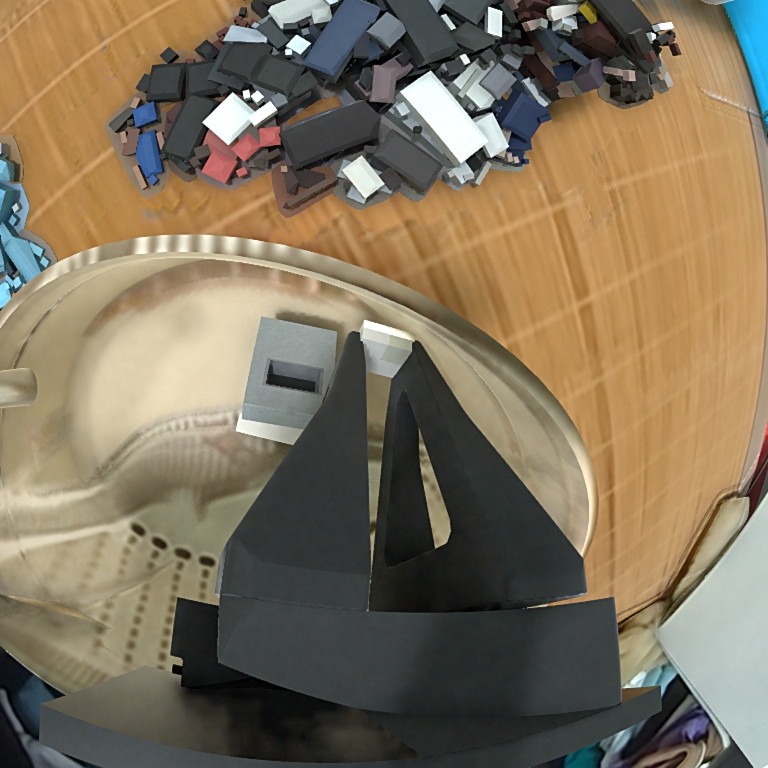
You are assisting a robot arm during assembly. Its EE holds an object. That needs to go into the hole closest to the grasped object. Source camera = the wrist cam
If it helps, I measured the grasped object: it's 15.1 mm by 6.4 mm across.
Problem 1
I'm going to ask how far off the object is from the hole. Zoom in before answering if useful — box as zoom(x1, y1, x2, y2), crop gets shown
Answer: zoom(240, 230, 510, 500)
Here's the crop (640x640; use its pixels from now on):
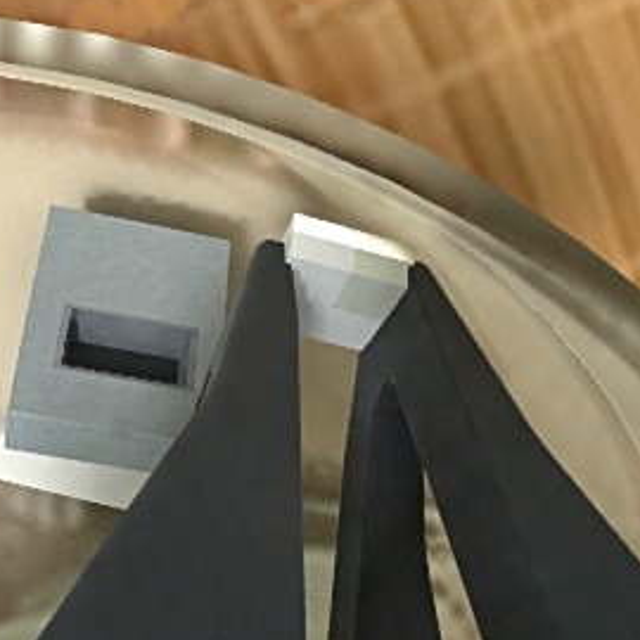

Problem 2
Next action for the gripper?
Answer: Tilt the object's back end 3 degrees to the far side, pivoting on its leading end. Turn it 4 degrees counterclockwise, as seen from its back end. Shift the object 22 mm left. Then push it straight in.

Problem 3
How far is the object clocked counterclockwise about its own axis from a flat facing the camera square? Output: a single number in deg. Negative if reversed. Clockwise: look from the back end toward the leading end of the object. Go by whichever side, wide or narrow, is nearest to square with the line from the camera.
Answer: 21

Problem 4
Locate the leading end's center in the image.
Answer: [313, 317]

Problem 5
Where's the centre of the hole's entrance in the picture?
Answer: [127, 347]

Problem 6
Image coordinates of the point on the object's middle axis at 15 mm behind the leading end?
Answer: [354, 251]

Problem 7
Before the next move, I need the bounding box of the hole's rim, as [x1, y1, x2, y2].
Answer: [61, 307, 191, 387]

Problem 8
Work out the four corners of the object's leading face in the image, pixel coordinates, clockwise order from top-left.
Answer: [260, 282], [370, 311], [367, 352], [254, 324]

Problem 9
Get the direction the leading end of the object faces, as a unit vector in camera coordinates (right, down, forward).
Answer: [-0.33, 0.46, 0.82]

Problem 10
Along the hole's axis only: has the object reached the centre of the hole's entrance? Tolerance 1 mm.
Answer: no

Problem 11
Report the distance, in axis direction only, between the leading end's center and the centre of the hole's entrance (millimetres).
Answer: 26 mm

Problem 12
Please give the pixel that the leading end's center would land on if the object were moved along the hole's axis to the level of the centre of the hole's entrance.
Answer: [257, 410]
